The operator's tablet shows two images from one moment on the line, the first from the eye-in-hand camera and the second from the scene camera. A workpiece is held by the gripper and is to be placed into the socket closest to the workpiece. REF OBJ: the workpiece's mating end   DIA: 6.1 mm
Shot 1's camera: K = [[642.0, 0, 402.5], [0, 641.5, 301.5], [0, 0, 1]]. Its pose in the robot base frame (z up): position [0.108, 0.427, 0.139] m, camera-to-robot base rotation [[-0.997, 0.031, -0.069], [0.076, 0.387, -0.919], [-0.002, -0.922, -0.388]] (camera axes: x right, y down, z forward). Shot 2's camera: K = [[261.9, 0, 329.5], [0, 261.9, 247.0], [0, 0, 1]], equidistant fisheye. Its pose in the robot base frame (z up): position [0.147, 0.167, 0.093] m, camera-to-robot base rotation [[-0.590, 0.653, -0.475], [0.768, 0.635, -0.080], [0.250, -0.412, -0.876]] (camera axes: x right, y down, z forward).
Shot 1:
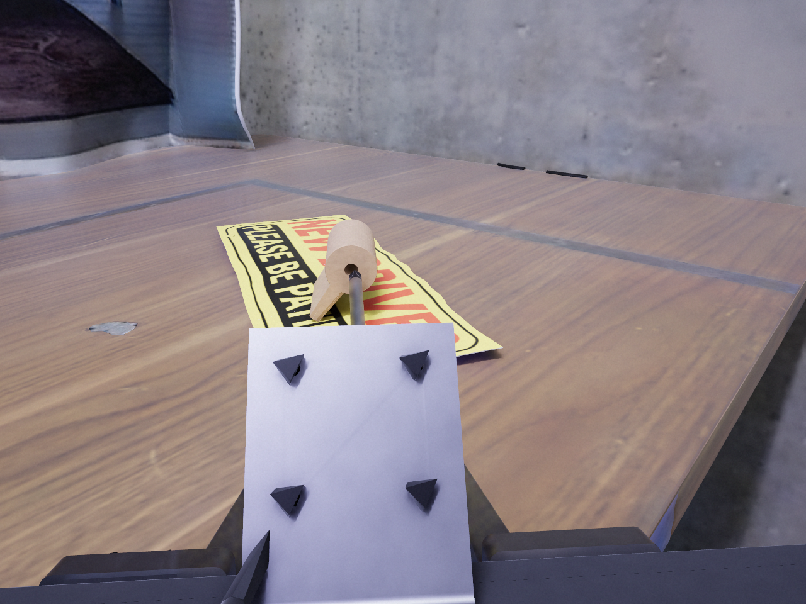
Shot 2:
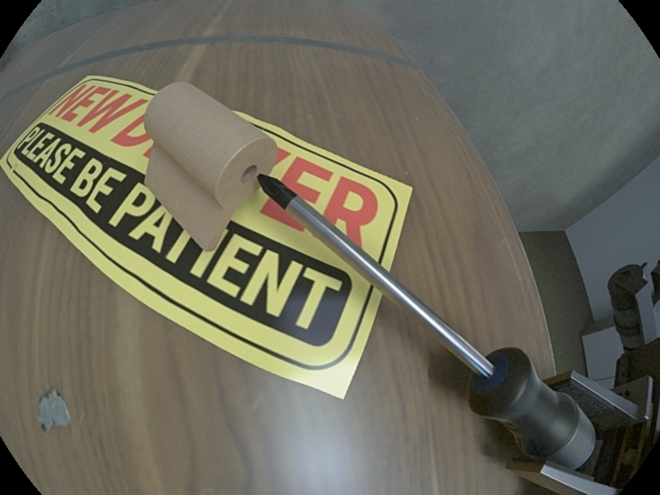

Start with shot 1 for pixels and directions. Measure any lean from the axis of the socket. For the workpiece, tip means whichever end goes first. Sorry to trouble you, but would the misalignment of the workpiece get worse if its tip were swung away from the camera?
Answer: No
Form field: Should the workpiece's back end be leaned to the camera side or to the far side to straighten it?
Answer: The back end should be leaned 3° to the camera side.
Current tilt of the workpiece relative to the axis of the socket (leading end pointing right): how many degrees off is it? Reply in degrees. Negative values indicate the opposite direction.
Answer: -1
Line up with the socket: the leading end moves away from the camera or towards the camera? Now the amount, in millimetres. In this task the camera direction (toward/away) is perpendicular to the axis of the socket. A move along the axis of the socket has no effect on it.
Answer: 0.1 mm away
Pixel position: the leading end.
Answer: (355, 271)
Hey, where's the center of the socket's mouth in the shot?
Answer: (351, 270)
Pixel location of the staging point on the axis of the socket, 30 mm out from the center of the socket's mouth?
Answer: (351, 292)
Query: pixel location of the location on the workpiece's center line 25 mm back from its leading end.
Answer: (355, 292)
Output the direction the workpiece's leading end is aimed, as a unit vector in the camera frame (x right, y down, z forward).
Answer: [-0.08, -0.43, 0.90]
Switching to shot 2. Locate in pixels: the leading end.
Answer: (258, 175)
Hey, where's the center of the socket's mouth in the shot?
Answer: (248, 174)
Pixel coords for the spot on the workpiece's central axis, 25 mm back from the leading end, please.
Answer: (320, 227)
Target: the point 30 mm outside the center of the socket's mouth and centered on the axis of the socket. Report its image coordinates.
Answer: (323, 235)
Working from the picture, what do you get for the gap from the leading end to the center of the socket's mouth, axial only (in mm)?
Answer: 2.5
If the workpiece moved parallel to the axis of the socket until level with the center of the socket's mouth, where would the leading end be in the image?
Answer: (253, 170)
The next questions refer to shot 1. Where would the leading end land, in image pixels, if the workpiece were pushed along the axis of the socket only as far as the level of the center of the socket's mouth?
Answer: (355, 269)
